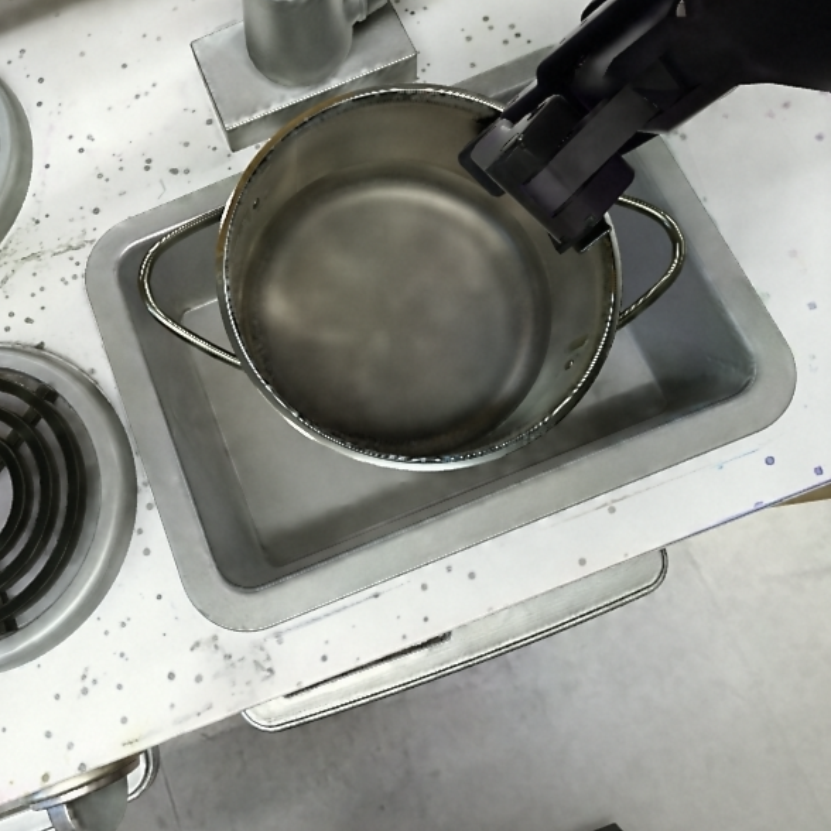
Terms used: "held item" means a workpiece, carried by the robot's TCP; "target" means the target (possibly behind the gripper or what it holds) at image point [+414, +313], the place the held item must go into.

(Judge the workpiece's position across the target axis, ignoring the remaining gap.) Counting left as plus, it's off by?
9.6 mm
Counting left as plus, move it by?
-9.6 mm
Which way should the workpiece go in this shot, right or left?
It should go right.
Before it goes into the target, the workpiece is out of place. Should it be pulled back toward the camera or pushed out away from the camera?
Pushed out
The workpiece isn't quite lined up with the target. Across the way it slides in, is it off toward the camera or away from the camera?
toward
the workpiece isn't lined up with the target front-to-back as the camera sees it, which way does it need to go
back, away from the camera
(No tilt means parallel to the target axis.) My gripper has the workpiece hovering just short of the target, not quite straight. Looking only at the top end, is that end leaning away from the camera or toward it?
Toward the camera.
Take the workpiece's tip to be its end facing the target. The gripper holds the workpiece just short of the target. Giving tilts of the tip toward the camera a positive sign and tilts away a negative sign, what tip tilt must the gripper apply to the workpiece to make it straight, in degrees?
+3°
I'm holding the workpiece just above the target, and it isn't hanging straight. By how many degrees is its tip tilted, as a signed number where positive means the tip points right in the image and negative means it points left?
-8°
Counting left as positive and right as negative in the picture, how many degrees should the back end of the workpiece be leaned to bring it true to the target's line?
8°
